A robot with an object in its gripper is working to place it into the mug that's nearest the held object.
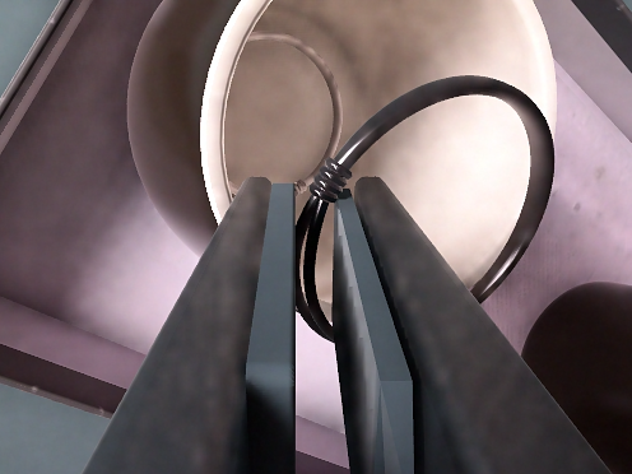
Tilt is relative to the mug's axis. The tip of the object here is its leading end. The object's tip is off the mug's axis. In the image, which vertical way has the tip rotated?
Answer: Up
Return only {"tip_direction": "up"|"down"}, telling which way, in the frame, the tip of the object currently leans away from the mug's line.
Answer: {"tip_direction": "up"}
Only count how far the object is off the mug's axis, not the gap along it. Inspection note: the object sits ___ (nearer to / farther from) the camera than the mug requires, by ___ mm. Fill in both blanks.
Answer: Nearer to, 2.8 mm
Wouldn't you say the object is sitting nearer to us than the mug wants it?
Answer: Yes
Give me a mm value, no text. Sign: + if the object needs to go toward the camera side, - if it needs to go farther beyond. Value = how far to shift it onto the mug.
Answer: -2.8
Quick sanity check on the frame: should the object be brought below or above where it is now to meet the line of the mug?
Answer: Above
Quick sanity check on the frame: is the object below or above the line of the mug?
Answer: Below
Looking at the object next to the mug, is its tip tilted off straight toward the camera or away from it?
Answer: Its tip is tilted off toward the camera.
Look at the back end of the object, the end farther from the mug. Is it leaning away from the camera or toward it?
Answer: Away
